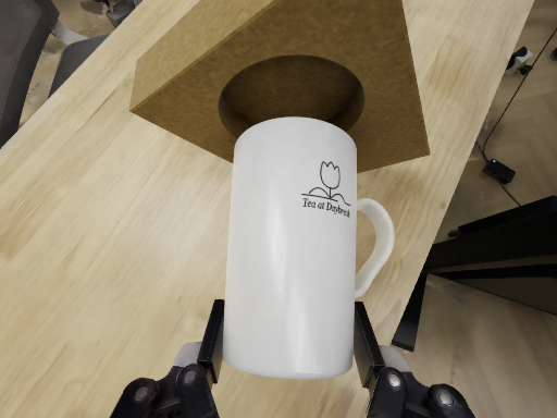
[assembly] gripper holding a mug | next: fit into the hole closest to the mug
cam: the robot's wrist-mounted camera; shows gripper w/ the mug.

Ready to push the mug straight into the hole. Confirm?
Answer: Not yet. Tilt the mug's rear end 4 degrees right and 5 degrees away from the camera, pivoting on its leading end. Move the mug 27.4 mm towards the camera. Then guide it straight in.
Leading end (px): (294, 156)
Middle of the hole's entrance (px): (290, 115)
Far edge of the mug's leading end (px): (295, 183)
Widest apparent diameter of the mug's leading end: 122 px
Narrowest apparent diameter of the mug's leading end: 68 px
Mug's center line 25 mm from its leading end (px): (293, 188)
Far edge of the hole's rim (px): (292, 150)
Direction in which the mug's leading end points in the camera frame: [0.05, -0.94, 0.35]
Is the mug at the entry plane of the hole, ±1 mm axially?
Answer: No
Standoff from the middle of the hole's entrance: 14.2 mm
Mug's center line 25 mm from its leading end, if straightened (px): (296, 189)
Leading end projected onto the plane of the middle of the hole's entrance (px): (293, 139)
